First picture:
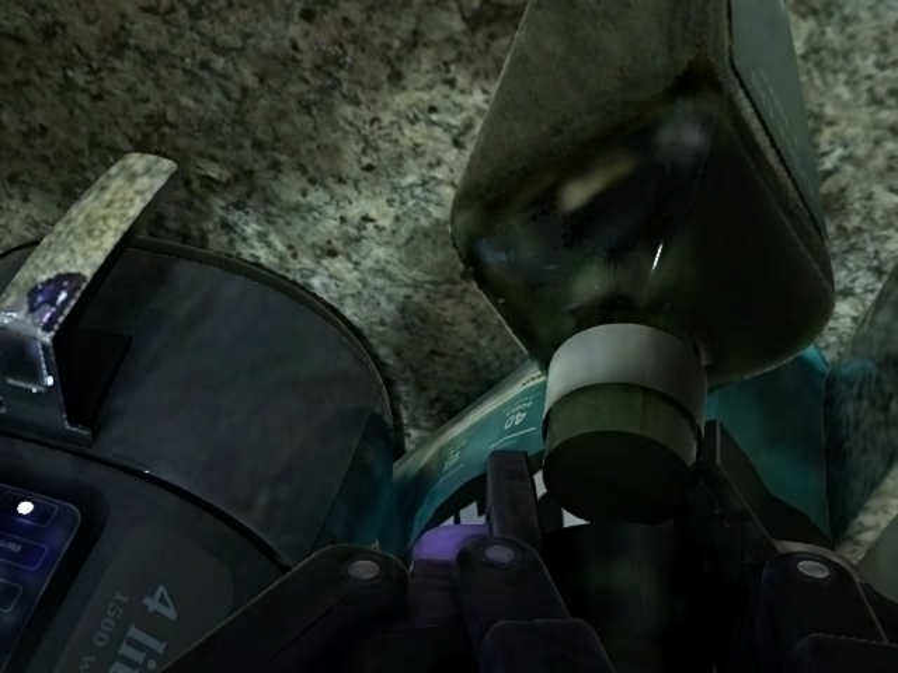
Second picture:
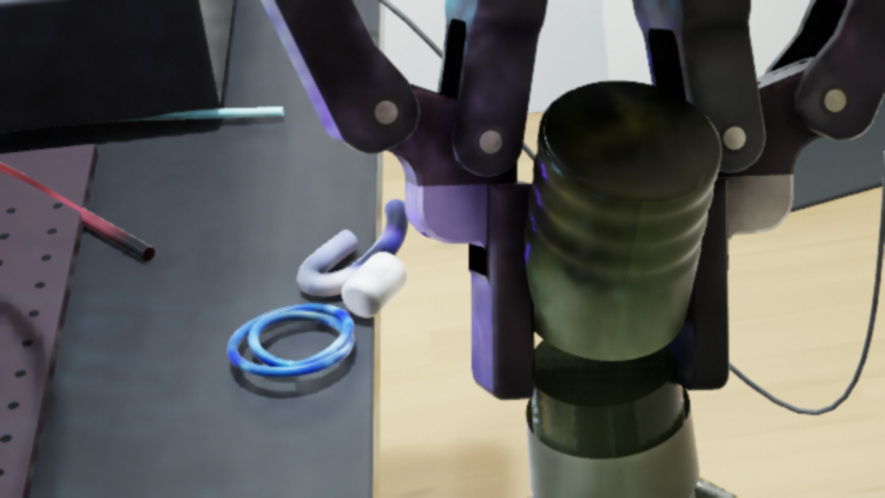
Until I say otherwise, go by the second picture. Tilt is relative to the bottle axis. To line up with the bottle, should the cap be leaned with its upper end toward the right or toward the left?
Its upper end should be leaned toward the left.
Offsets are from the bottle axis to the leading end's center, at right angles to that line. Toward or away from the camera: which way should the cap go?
Away from the camera
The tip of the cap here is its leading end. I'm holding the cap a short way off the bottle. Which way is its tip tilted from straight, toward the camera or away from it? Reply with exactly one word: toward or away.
away
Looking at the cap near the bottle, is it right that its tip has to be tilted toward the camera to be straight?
Yes
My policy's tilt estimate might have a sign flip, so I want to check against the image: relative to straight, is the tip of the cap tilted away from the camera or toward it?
The tip is tilted away from the camera.
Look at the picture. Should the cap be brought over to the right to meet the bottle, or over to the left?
left
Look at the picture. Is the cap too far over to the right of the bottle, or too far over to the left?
right
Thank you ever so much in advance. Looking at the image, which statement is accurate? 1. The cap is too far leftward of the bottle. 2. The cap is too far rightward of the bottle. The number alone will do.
2
